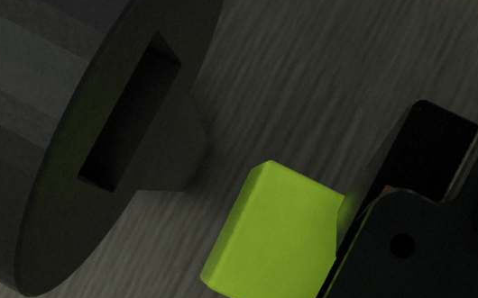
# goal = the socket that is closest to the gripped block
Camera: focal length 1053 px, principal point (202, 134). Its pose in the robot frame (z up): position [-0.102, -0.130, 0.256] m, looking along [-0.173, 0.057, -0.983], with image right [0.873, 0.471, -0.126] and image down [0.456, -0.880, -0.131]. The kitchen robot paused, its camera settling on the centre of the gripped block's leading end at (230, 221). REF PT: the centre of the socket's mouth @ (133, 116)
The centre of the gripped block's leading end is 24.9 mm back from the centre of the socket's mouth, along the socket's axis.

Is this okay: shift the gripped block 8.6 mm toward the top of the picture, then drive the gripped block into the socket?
Not yet. Tilt the gripped block's tail end 11° toward the viewer, pivoting on its leading end. Roll it 2° anticlockwise, as seen from its tail end. Then make that move, and slide it straight in.

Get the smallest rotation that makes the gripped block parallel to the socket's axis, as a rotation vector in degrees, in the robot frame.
[0, -11, -2]

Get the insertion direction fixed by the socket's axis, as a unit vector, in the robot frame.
[-1.00, 0.00, 0.00]

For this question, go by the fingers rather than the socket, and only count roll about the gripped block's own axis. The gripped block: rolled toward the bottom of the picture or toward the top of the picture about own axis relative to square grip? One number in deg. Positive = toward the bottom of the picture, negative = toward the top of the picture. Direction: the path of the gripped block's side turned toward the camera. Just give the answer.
-12

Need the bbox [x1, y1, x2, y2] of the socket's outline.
[75, 28, 182, 193]

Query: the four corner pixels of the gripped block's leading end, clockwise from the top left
(252, 165), (268, 157), (206, 286), (197, 278)

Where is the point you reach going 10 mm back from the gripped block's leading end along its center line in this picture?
(280, 246)

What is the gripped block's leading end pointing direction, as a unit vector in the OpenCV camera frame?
[-0.90, -0.44, -0.02]

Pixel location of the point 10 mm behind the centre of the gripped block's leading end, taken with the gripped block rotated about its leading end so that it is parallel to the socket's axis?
(279, 248)

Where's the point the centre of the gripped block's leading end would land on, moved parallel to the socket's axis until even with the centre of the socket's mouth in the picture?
(112, 158)

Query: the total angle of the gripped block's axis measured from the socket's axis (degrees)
11

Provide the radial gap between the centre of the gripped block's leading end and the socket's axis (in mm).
8.6
